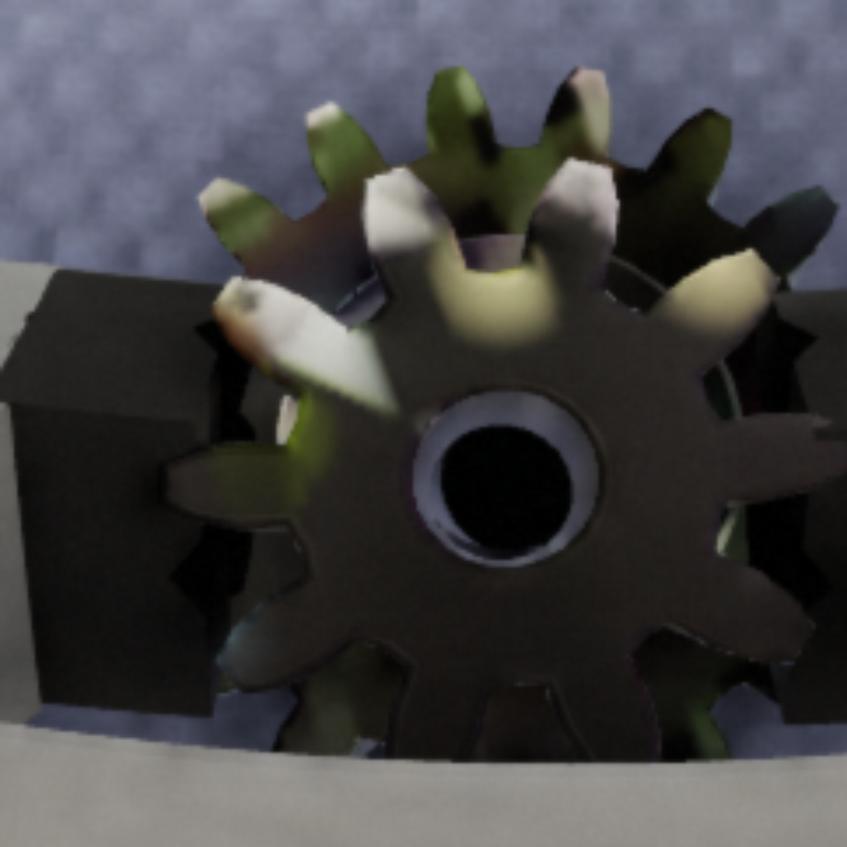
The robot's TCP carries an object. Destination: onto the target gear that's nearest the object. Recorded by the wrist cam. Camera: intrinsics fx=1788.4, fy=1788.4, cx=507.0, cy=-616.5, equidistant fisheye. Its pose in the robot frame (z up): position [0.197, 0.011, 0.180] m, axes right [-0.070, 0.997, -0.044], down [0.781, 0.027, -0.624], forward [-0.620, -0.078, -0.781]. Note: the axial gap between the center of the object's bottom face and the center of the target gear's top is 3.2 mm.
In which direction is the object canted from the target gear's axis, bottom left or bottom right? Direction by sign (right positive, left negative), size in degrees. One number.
-3

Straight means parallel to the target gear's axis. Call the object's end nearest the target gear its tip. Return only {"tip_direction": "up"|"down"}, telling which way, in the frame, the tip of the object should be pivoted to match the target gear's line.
{"tip_direction": "down"}

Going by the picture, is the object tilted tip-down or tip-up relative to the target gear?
tip-up

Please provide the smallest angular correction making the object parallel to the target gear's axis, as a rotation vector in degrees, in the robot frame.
[3, -1, 0]

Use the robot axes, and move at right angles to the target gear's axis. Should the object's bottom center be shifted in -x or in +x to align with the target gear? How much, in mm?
-x, 2.7 mm

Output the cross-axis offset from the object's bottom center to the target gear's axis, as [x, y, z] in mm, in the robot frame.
[-2.7, 0.1, 0.0]

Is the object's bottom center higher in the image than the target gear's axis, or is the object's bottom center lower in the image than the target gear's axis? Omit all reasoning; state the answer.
lower

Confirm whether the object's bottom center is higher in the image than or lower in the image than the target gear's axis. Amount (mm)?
lower, 2.7 mm
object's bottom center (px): (500, 492)
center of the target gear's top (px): (507, 451)
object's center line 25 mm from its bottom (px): (504, 477)
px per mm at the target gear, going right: 17.4
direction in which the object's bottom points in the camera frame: [-0.01, 0.60, 0.80]
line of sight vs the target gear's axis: 5°
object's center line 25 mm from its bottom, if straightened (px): (472, 462)
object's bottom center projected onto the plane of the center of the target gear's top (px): (503, 495)
